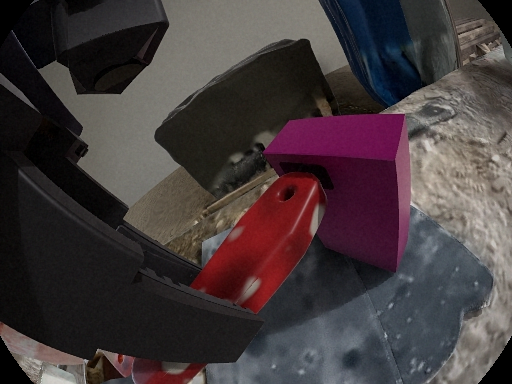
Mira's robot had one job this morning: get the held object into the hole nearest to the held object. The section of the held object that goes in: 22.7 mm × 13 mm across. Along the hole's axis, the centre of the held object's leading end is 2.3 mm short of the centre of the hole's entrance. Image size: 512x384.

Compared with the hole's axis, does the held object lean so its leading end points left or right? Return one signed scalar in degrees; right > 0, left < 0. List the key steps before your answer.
Leading end at [308, 181]
50 mm back along its center line: [227, 290]
If it were straight, that would be at [231, 292]
The difference has a component of 4.5 px left
At about 3.03 px/mm, that's 4.5 / 3.03 = 1.5 mm
Its back end leans asin(1.5 / 50) = 2° that way, so its leading end points right
Final answer: 2

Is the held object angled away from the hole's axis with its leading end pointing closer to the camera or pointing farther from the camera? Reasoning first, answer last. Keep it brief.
If it were straight, the held object would be seen about 61° from end-on
It's seen about 58° from end-on
Its back end leans 61 - 58 = 3° closer to the camera, so its leading end points farther from the camera
Final answer: Farther

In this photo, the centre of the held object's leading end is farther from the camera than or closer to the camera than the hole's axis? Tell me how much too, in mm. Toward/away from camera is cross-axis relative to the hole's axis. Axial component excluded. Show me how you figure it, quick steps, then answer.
Leading end at [308, 181], hole at [305, 175]
Gap along the axis ≈ 2.3 mm
Pushed straight in, it lands at [311, 177]
Its miss has a component of 1.6 px closer to the camera
Scale that way ≈ 1.27 px/mm
Offset = 1.6 / 1.27 = 1.3 mm
Final answer: Closer, 1.3 mm

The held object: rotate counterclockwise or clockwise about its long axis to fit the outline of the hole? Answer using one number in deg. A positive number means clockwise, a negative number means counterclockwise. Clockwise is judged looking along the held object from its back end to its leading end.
3

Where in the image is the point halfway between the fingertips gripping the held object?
[216, 309]

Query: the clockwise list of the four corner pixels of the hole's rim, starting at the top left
[277, 161], [324, 165], [335, 190], [291, 183]

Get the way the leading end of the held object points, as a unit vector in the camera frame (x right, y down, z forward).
[0.59, -0.72, 0.36]
